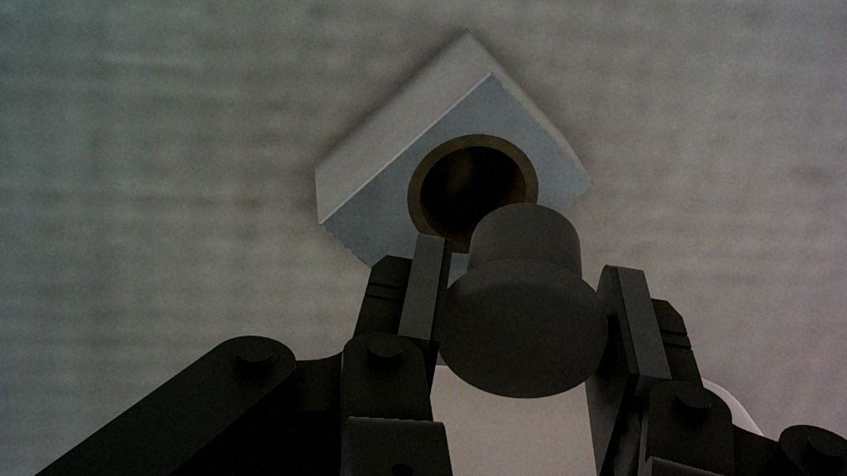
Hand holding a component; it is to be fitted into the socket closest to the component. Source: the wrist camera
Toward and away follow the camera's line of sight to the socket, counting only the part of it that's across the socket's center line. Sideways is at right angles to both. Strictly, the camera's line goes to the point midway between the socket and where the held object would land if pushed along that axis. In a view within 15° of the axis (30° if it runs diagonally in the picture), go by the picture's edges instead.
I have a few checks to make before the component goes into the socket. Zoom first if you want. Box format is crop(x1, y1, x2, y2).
crop(310, 60, 650, 400)
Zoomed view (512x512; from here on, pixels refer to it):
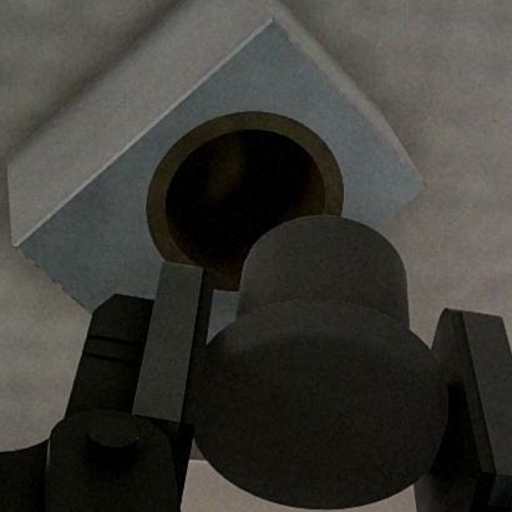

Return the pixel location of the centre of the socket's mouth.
(245, 204)

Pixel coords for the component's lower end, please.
(324, 274)

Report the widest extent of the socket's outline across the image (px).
162

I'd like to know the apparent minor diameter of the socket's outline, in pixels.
142

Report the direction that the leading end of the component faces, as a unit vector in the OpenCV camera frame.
[0.11, -0.64, 0.76]

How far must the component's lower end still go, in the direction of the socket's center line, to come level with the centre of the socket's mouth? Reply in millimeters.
20.8 mm

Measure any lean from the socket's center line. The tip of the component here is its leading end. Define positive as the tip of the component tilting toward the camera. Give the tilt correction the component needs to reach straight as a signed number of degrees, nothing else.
-6.1

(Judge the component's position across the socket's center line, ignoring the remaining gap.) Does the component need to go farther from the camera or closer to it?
Closer to the camera, by 3.0 mm.

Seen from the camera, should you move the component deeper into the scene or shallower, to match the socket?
Shallower

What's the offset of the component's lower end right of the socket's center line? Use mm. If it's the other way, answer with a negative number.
6.2

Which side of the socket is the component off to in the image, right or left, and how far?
Right, 6.2 mm
